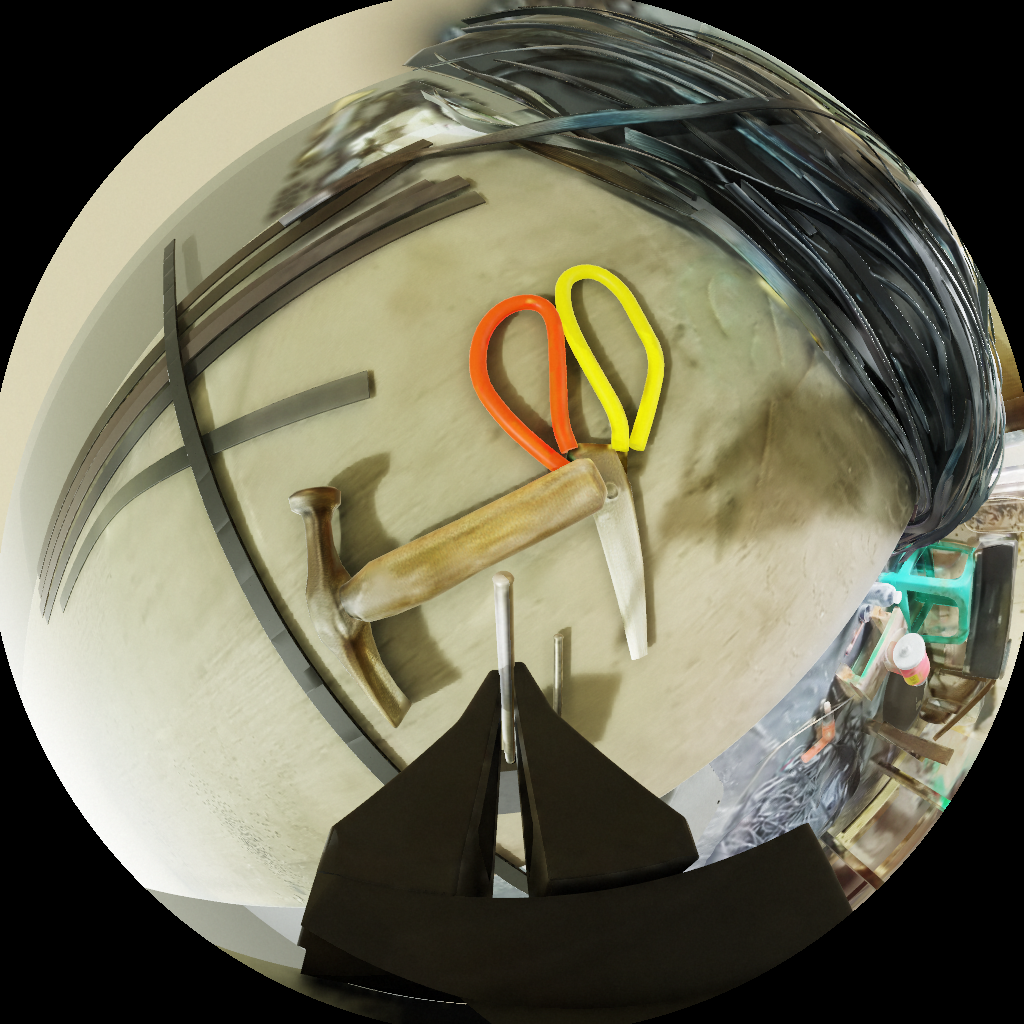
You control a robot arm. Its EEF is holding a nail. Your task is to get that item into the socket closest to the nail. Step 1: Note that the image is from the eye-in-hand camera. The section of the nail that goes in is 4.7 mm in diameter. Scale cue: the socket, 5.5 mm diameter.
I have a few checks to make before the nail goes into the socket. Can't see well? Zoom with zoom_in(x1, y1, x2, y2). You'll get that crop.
zoom_in(430, 710, 550, 830)
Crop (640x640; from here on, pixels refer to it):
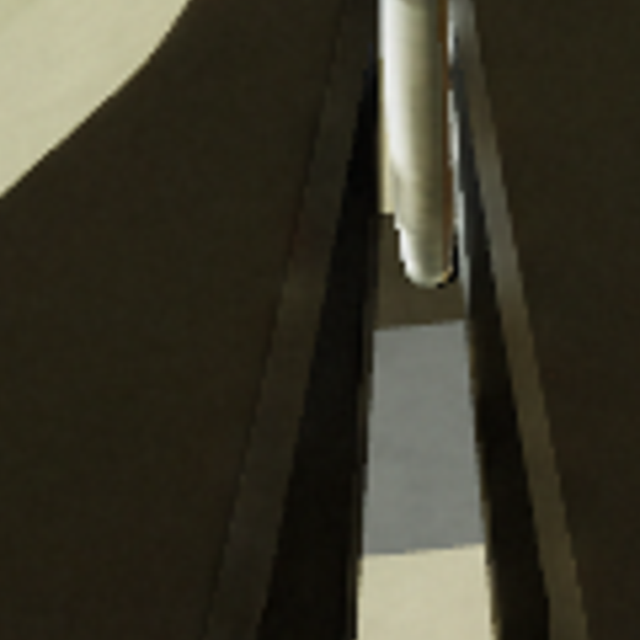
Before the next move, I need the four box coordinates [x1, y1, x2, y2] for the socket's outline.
[398, 241, 464, 287]
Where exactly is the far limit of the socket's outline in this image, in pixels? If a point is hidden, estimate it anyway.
(431, 241)
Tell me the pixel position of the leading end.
(428, 266)
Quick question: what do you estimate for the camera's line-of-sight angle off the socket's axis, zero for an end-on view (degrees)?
41.3
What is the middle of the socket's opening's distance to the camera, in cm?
17.5 cm
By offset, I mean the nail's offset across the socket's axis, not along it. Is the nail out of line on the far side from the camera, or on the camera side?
On the camera side, 9.6 mm.
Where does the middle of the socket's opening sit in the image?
(431, 264)
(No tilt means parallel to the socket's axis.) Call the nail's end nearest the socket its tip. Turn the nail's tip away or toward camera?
toward
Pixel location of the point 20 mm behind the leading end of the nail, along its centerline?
(423, 147)
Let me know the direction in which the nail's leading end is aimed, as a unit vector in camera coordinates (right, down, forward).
[0.02, 0.91, 0.42]
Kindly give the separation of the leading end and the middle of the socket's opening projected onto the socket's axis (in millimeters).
10.6
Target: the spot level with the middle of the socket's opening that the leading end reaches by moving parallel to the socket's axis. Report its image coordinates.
(431, 346)
